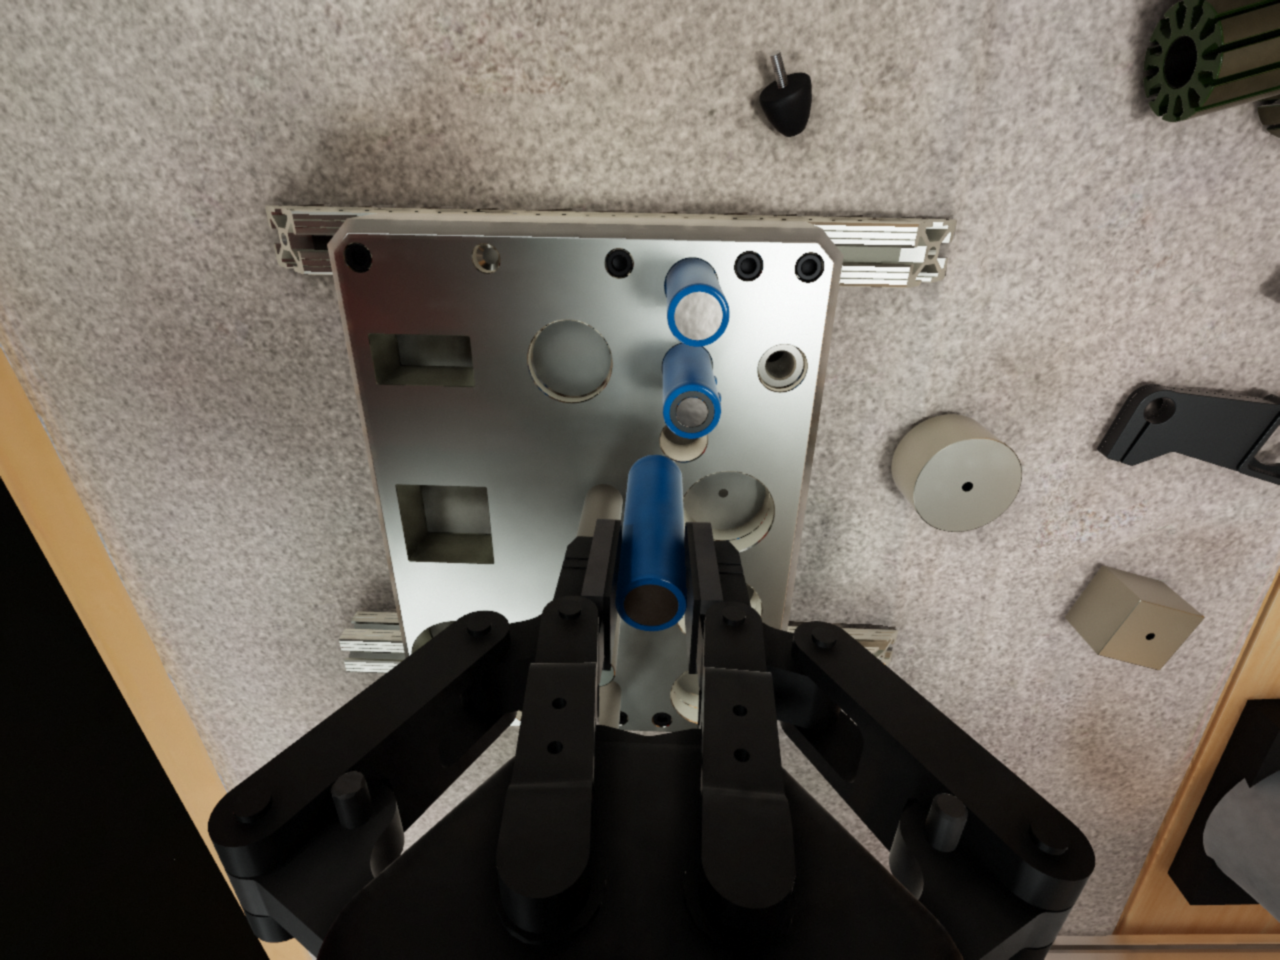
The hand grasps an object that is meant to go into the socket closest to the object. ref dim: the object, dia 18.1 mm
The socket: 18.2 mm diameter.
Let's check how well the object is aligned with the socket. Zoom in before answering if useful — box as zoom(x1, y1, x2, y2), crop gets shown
zoom(520, 330, 800, 610)
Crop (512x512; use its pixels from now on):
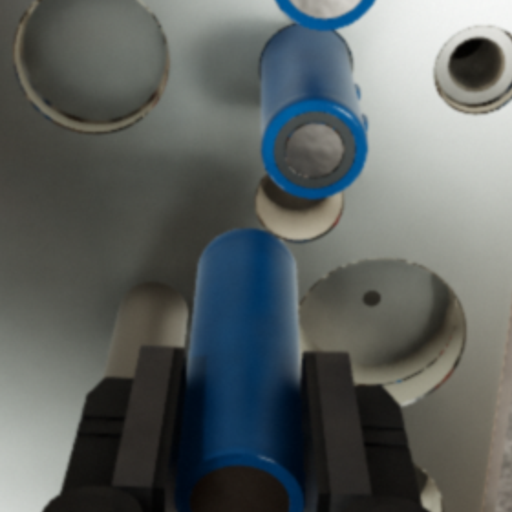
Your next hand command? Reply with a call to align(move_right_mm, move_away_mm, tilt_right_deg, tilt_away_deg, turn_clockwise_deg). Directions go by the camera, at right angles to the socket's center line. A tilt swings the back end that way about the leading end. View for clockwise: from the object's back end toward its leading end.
align(10.9, 4.3, 1, -4, 0)
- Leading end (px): (247, 269)
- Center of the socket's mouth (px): (299, 201)
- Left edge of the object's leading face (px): (198, 270)
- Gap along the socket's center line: 40.9 mm
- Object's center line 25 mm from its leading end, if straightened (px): (246, 336)
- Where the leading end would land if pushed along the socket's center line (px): (248, 185)
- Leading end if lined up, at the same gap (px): (306, 287)
